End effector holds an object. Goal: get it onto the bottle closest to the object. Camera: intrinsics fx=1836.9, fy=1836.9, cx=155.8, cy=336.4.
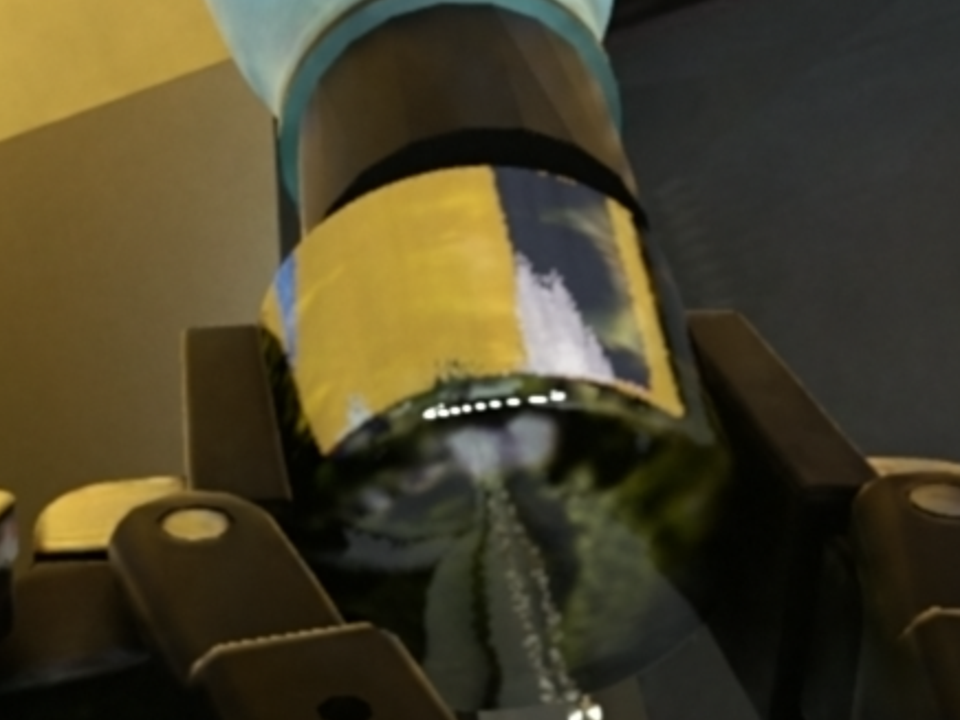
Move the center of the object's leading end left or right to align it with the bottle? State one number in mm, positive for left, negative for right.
-2.4
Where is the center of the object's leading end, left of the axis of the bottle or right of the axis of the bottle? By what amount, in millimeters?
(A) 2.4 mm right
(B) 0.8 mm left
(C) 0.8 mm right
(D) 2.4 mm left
D
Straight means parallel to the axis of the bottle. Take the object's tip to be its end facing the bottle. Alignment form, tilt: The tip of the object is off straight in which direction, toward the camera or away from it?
The tip is off straight by 7° toward the camera.
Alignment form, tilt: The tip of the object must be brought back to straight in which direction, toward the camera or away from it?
The tip must be brought back 7° away from the camera.
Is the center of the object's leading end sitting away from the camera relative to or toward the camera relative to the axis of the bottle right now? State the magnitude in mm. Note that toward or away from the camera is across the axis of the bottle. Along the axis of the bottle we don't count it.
Away, 0.2 mm
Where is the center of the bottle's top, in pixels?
(479, 281)
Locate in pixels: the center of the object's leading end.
(464, 334)
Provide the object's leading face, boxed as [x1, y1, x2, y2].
[257, 164, 676, 481]
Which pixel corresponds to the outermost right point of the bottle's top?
(656, 245)
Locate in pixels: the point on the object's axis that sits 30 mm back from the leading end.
(508, 573)
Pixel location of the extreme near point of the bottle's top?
(448, 130)
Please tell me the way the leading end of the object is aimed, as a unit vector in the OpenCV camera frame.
[0.01, -0.65, 0.76]
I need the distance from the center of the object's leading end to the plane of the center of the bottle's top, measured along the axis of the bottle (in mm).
8.0 mm
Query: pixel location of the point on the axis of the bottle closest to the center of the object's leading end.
(489, 327)
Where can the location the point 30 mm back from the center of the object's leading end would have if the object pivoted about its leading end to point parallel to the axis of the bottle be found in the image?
(504, 542)
